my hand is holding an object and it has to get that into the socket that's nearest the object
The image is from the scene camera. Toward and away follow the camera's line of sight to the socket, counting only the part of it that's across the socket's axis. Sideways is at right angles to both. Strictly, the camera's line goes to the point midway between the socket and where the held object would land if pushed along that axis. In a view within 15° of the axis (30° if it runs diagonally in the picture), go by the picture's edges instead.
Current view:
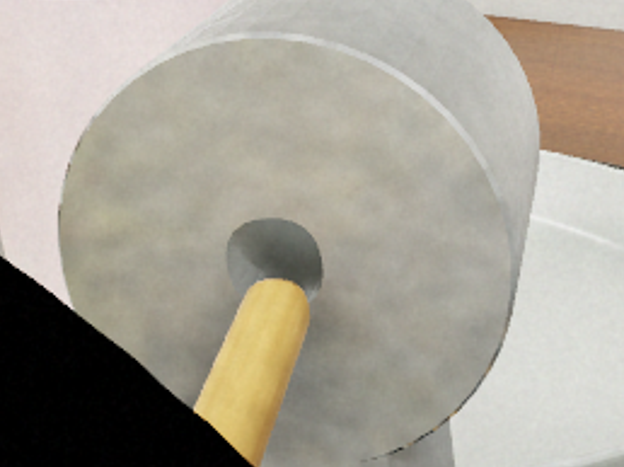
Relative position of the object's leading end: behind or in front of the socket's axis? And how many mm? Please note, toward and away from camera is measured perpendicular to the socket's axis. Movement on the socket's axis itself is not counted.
Behind, 3.1 mm

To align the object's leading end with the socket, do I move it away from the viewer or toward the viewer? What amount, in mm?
Toward, 3.1 mm

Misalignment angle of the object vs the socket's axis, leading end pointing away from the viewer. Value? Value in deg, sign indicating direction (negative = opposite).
-9

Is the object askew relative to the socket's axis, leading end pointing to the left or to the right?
Left

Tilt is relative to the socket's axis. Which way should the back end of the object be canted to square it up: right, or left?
It should be canted left.
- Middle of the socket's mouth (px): [274, 264]
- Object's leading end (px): [280, 301]
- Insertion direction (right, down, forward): [0.30, -0.34, 0.89]
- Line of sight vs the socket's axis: 27 degrees

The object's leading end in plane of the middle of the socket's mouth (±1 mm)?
Yes
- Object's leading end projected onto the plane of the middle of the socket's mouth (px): [281, 299]
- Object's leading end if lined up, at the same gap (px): [272, 266]
